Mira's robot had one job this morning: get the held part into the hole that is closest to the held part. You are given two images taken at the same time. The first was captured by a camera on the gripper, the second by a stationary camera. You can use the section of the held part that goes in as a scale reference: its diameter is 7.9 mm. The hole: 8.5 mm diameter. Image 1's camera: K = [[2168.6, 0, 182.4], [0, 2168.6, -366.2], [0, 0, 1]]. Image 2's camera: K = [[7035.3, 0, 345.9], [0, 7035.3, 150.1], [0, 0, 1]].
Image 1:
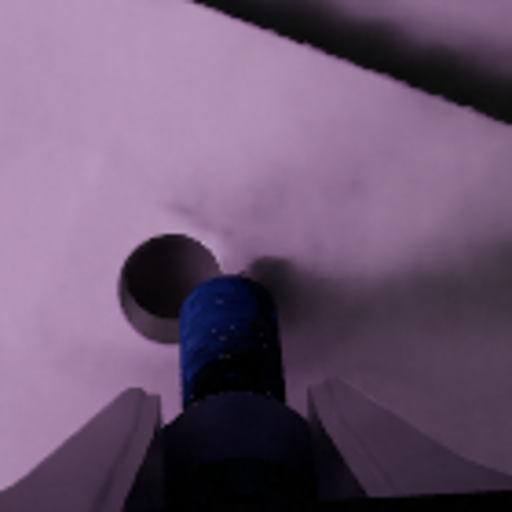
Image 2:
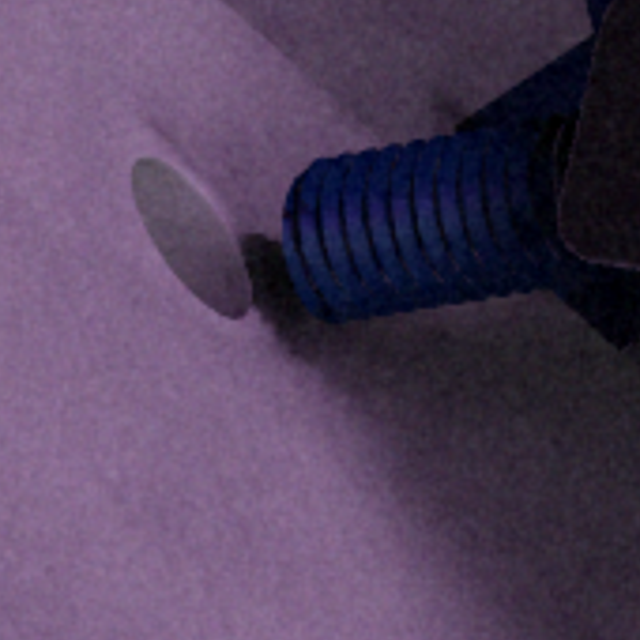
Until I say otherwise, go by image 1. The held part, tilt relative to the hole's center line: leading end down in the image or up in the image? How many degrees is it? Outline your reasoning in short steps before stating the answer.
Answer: Leading end at (228, 315)
20 mm back along its center line: (237, 466)
If it were straight, that would be at (234, 354)
The difference has a component of 116.2 px down in the image
At about 14.68 px/mm, that's 116.2 / 14.68 = 7.9 mm
Its tail end leans asin(7.9 / 20) = 23° that way, so its leading end points up in the image
Final answer: up, 23°

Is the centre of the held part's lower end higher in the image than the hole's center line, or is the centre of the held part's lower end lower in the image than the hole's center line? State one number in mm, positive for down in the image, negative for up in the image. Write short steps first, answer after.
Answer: Leading end at (228, 315), hole at (172, 288)
Gap along the axis ≈ 4.1 mm
Pushed straight in, it lands at (227, 308)
Its miss has a component of 19.6 px down in the image
Scale that way ≈ 12.61 px/mm
Offset = 19.6 / 12.61 = 1.6 mm
Final answer: 1.6
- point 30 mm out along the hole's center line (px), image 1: (171, 344)
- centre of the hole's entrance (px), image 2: (193, 236)
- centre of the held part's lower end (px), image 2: (324, 242)
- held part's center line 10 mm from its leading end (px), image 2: (507, 209)
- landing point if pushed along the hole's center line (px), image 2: (256, 287)

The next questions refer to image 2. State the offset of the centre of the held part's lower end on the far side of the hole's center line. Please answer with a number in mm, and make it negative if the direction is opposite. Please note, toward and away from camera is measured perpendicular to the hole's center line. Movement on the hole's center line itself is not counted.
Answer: 3.0
